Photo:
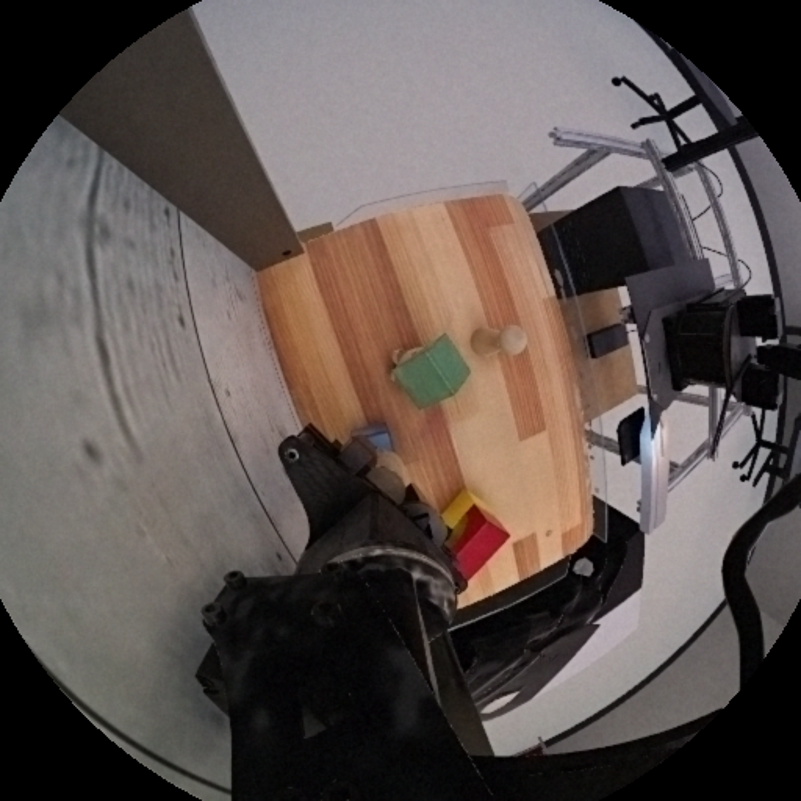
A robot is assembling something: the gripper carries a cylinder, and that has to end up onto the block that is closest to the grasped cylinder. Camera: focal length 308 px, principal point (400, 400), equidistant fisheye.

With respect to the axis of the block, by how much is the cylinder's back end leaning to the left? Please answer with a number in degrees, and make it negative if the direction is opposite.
8

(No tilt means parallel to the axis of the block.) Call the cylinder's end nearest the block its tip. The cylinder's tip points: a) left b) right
b

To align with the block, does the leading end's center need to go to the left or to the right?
Left

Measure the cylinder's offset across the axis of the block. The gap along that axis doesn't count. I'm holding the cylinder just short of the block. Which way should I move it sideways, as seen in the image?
Left.
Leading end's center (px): (380, 470)
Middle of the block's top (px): (374, 455)
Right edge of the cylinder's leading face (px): (404, 467)
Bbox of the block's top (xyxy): [349, 429, 399, 478]
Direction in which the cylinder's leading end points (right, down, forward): [0.00, -0.16, 0.99]

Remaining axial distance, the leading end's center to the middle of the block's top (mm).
Can't tell exactly at this size: roughly 14 to 36 mm. A closer look would help.
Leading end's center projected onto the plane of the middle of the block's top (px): (377, 455)
